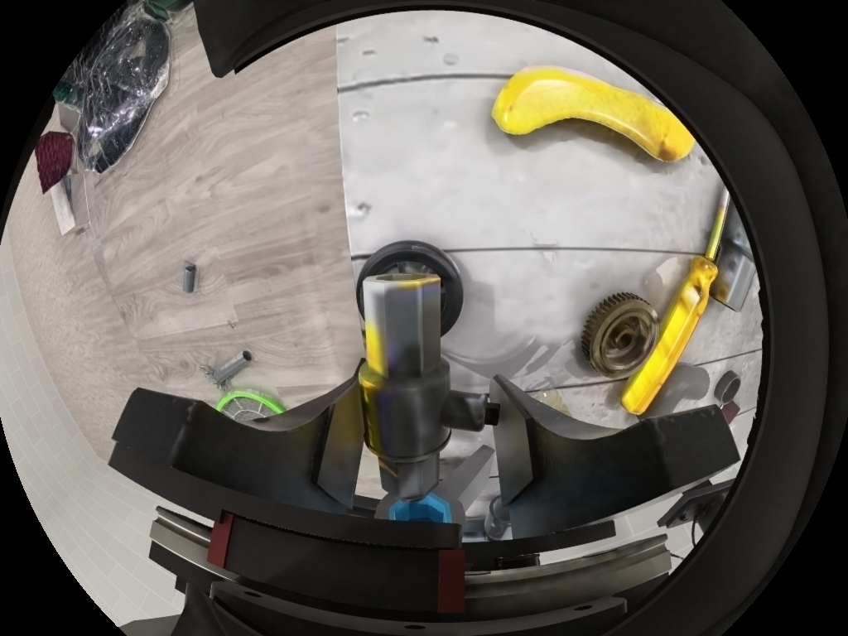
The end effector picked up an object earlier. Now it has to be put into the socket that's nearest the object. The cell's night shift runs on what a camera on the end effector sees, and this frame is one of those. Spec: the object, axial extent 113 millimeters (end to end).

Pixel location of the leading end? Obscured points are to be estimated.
(410, 488)
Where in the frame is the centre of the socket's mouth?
(420, 516)
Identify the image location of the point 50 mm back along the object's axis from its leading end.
(407, 414)
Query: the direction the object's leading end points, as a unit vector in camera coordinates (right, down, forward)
[0.01, 0.97, 0.23]
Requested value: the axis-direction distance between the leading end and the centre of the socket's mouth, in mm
27 mm
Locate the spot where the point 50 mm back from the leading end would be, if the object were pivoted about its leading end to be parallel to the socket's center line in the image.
(408, 424)
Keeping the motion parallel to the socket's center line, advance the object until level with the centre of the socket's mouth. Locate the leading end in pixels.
(411, 512)
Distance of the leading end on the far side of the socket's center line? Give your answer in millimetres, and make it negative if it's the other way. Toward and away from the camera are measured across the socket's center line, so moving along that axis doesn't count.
3
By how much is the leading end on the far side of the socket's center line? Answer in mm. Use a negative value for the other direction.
3
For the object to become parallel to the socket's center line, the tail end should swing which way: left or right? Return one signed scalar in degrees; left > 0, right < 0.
-1
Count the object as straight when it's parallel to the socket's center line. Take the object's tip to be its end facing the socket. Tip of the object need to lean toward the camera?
No
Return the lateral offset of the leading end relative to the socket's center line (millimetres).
6 mm
